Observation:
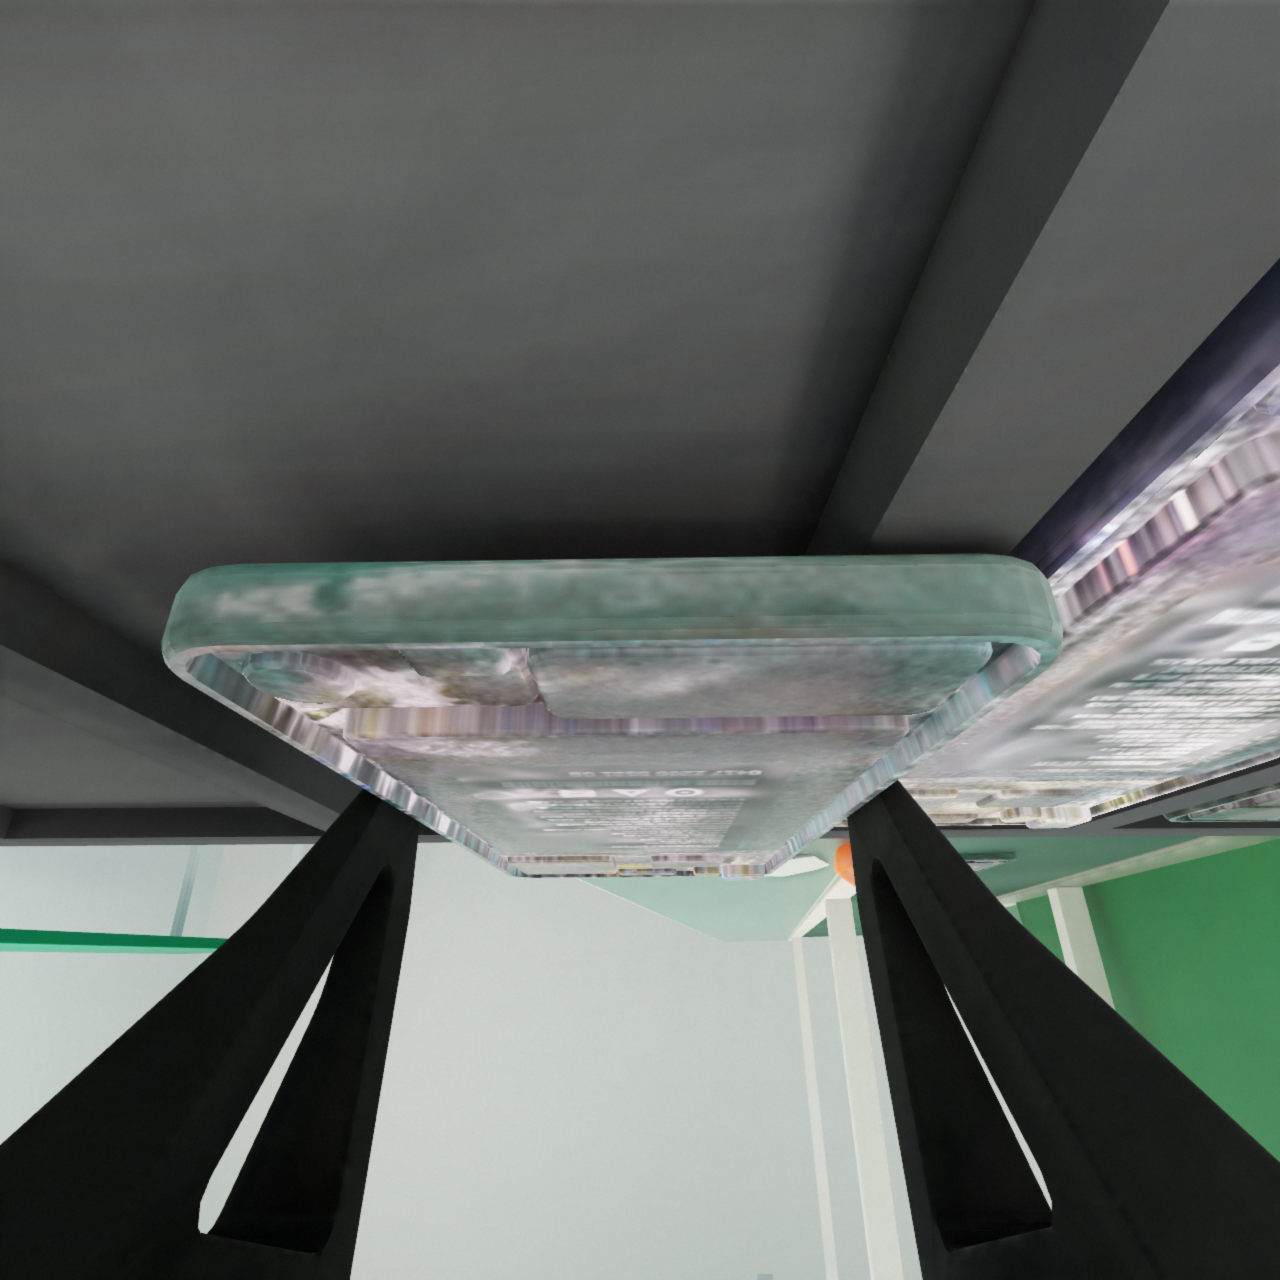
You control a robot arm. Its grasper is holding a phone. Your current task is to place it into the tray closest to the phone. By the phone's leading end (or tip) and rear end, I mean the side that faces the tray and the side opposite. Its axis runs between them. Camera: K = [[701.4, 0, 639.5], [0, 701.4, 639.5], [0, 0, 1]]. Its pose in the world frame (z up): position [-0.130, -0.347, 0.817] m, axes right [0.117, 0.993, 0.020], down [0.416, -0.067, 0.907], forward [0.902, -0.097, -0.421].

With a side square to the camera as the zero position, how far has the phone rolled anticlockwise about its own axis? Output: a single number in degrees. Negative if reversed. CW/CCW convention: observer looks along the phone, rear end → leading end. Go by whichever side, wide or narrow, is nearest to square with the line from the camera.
1

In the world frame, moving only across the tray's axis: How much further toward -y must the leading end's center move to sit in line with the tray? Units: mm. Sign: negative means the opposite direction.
19.2

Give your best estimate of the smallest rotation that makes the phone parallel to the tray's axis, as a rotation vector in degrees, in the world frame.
[-1, 0, 0]

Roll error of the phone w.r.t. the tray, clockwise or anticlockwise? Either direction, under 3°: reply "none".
none

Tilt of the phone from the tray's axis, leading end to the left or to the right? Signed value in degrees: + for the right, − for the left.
1

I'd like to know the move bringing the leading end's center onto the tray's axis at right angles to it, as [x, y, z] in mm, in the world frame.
[-33.4, -19.2, 0.0]

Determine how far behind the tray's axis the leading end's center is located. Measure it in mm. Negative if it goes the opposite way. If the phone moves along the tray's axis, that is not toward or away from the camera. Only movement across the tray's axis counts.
28.3

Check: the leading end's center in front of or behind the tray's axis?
Behind

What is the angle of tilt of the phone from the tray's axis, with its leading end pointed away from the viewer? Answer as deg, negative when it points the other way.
0

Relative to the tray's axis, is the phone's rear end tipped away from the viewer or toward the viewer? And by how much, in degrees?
0°

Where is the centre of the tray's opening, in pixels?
[474, 728]

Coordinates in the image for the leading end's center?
[633, 787]

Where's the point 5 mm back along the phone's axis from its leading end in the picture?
[633, 814]

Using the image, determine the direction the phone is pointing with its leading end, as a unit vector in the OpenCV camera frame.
[-0.01, -0.91, 0.42]

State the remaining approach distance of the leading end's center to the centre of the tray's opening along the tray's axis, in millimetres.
2.1 mm

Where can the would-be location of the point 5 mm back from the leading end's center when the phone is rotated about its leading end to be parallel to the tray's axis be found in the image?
[633, 814]

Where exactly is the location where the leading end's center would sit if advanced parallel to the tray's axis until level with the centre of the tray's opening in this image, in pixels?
[633, 776]
